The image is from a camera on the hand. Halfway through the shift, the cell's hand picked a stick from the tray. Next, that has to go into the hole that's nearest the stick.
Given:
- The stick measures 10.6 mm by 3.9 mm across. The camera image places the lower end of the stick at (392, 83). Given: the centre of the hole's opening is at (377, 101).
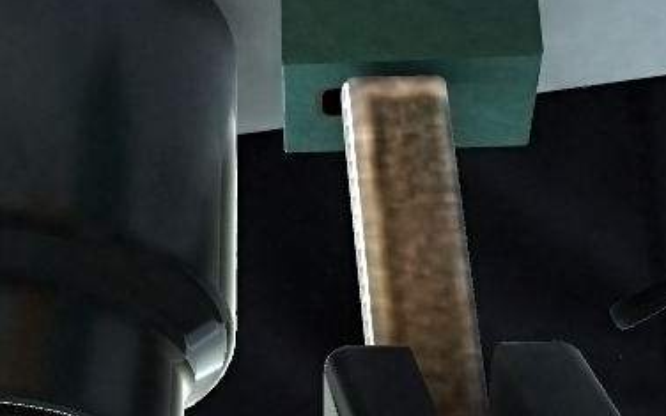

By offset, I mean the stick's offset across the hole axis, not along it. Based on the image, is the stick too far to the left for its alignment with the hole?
No
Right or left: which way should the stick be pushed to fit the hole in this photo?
It should be pushed to the left.
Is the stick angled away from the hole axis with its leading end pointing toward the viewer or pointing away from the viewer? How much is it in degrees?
toward, 2°
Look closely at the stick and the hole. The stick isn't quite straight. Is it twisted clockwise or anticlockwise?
clockwise
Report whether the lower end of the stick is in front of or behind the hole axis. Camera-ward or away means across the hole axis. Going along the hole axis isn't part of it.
in front
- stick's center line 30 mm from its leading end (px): (421, 338)
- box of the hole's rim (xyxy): [321, 85, 433, 116]
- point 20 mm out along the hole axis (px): (384, 261)
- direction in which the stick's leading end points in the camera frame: [0.00, -0.87, 0.49]
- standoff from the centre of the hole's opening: 1.2 mm
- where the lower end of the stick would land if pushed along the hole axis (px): (391, 74)
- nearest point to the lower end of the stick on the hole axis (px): (377, 110)
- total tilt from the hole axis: 3°
